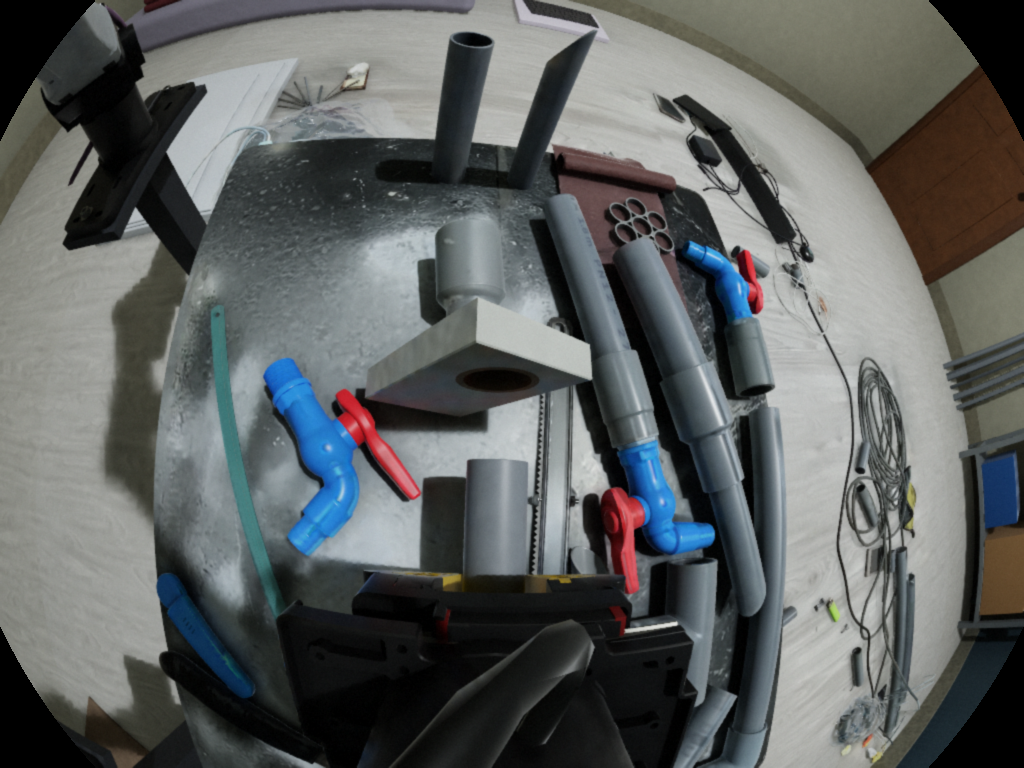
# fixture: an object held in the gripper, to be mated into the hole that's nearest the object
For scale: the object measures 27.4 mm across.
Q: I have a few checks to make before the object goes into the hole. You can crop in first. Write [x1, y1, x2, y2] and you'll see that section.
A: [360, 290, 730, 660]
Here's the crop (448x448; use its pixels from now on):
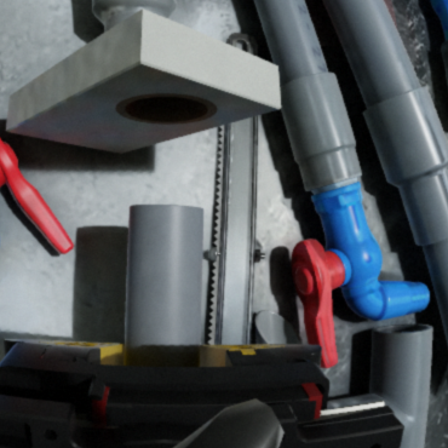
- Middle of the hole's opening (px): (166, 110)
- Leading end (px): (166, 207)
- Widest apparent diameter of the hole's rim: 83 px
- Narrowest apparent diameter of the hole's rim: 25 px
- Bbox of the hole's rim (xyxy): [124, 96, 208, 121]
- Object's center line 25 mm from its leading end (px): (164, 275)
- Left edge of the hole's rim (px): (124, 109)
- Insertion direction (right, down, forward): [0.00, -0.96, 0.29]
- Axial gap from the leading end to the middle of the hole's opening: 30.5 mm
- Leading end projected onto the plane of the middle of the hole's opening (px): (167, 127)
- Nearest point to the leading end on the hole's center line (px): (165, 200)
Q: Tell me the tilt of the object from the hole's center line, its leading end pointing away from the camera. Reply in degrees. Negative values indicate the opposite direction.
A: -1.2
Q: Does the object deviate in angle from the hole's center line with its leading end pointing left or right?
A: Right
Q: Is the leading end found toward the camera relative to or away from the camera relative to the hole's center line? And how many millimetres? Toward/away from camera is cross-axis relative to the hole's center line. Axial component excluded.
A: 22.0 mm away
